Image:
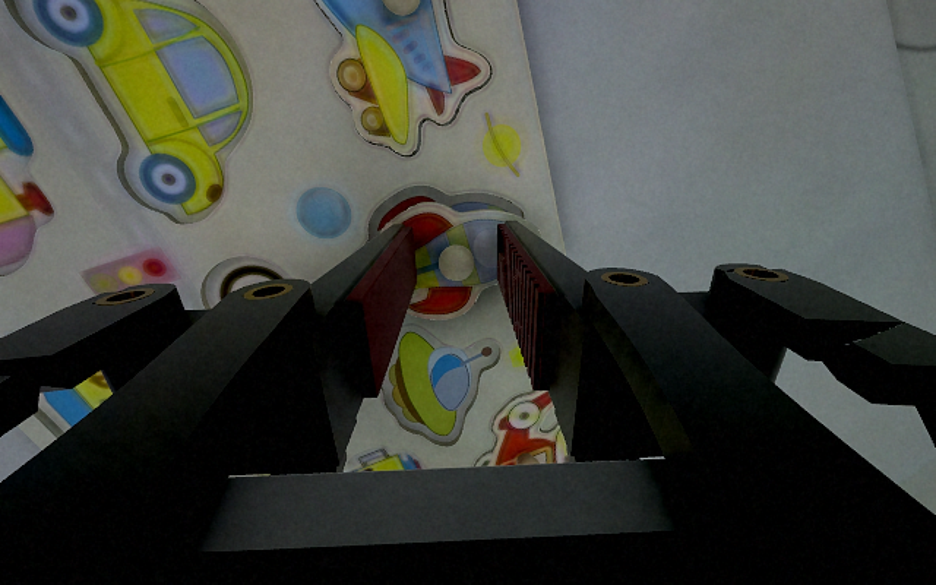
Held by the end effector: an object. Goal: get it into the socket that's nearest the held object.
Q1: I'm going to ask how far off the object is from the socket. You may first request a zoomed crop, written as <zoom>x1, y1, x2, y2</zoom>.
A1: <zoom>260, 60, 630, 430</zoom>
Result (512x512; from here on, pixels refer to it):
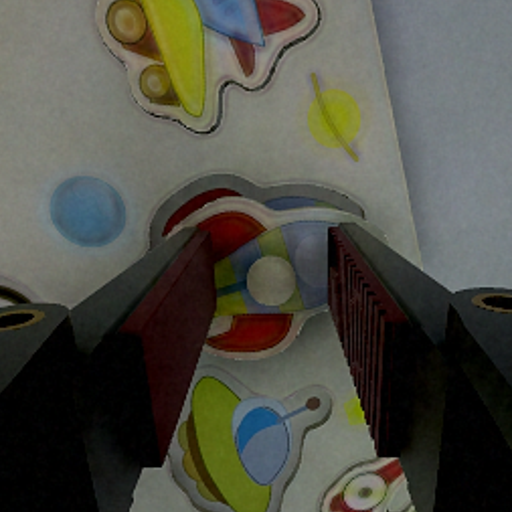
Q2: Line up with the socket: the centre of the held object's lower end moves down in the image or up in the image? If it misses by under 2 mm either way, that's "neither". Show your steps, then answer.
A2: Leading end at (261, 275), socket at (248, 253)
Gap along the axis ≈ 6.3 mm
Pushed straight in, it lands at (258, 270)
Its miss has a component of 17.1 px down in the image
Scale that way ≈ 3.32 px/mm
Offset = 17.1 / 3.32 = 5.2 mm
Answer: Up
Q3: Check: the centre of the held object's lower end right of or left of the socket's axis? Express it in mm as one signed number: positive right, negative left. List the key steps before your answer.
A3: Leading end at (261, 275), socket at (248, 253)
Gap along the axis ≈ 6.3 mm
Pushed straight in, it lands at (258, 270)
Its miss has a component of 9.9 px right
Scale that way ≈ 3.35 px/mm
Offset = 9.9 / 3.35 = 3.0 mm
Answer: 3.0
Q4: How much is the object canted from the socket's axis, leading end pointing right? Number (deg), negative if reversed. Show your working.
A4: Leading end at (261, 275)
10 mm back along its center line: (260, 284)
If it were straight, that would be at (266, 283)
The difference has a component of 5.9 px left
At about 3.72 px/mm, that's 5.9 / 3.72 = 1.6 mm
Its rear end leans asin(1.6 / 10) = 9° that way, so its leading end points right
Answer: 9
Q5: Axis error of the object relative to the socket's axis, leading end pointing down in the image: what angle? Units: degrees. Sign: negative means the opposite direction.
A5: -1
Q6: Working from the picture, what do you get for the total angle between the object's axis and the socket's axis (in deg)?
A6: 9
